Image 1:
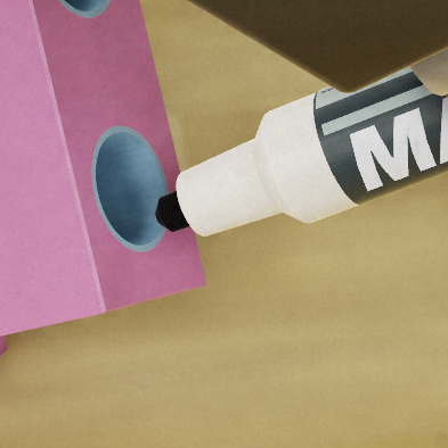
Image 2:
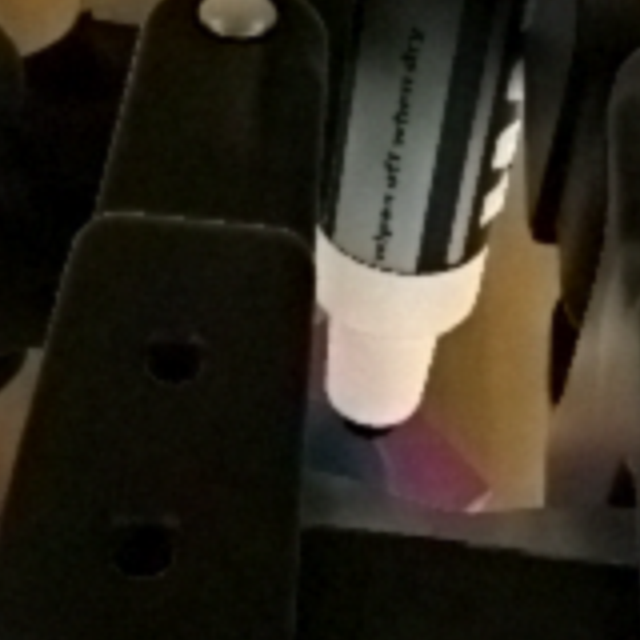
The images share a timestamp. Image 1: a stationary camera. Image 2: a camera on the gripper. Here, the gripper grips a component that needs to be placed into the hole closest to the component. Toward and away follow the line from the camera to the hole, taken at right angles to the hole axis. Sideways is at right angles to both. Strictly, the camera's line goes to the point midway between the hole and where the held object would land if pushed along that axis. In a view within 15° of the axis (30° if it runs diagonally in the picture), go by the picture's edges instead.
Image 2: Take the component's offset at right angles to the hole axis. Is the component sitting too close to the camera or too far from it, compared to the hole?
Too far

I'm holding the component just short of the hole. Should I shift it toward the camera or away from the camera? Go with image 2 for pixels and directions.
I should shift it toward the camera.

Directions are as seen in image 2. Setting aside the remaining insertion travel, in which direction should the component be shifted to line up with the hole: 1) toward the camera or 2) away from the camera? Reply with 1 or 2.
1

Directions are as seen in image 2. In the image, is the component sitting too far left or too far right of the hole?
Right

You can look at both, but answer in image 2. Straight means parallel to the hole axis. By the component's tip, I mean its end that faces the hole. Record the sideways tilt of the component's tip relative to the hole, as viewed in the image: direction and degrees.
Right, 14.2°

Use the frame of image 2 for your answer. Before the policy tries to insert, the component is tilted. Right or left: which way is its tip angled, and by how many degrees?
Right, 14.2 degrees

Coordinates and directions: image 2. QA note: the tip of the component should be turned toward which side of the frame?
Left
